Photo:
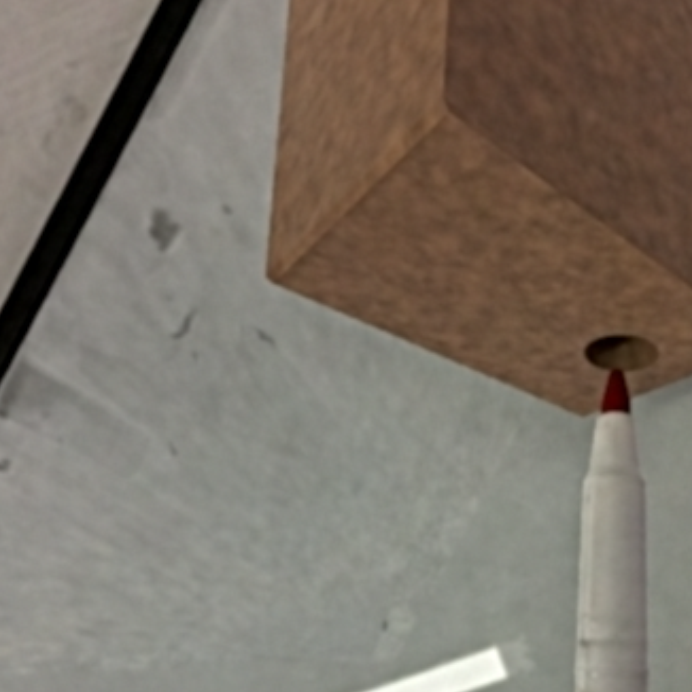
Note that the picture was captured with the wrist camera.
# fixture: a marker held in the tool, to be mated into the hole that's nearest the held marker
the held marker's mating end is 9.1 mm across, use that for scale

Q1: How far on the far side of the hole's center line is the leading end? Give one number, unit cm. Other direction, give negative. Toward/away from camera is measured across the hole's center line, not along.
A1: +0.01

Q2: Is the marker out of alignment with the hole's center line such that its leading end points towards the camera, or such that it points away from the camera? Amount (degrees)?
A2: towards, 4°

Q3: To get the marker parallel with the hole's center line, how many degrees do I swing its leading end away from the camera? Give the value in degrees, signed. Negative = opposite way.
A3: +4
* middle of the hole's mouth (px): (621,354)
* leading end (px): (616,370)
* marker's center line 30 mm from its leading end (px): (613,603)
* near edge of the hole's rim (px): (621,334)
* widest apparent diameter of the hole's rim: 75 px
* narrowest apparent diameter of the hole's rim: 37 px
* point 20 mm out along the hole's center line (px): (619,504)
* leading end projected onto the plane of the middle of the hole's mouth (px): (616,354)
